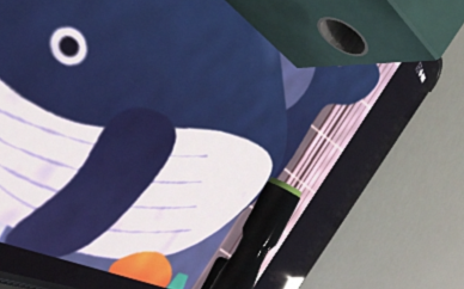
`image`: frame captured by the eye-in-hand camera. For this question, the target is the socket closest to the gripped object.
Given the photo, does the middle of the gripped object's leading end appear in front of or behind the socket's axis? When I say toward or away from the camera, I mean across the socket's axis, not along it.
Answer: Behind
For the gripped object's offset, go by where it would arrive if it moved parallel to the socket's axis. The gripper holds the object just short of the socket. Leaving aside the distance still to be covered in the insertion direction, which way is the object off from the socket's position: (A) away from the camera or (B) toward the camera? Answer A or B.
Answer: A
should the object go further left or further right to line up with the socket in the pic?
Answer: further left
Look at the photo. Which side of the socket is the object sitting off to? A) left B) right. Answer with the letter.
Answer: B
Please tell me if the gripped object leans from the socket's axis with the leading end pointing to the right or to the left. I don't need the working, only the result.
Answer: Left
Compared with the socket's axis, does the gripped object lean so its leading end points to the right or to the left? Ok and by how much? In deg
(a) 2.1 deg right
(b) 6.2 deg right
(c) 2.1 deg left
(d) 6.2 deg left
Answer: d
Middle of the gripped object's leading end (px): (286, 184)
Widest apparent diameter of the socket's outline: 51 px
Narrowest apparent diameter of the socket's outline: 24 px
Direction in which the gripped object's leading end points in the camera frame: [0.46, -0.89, -0.03]
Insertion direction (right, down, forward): [0.55, -0.83, -0.03]
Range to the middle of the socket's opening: 10.8 cm
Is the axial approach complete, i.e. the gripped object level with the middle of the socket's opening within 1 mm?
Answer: No
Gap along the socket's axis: 34.6 mm
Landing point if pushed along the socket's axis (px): (365, 66)
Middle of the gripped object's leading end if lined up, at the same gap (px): (258, 163)
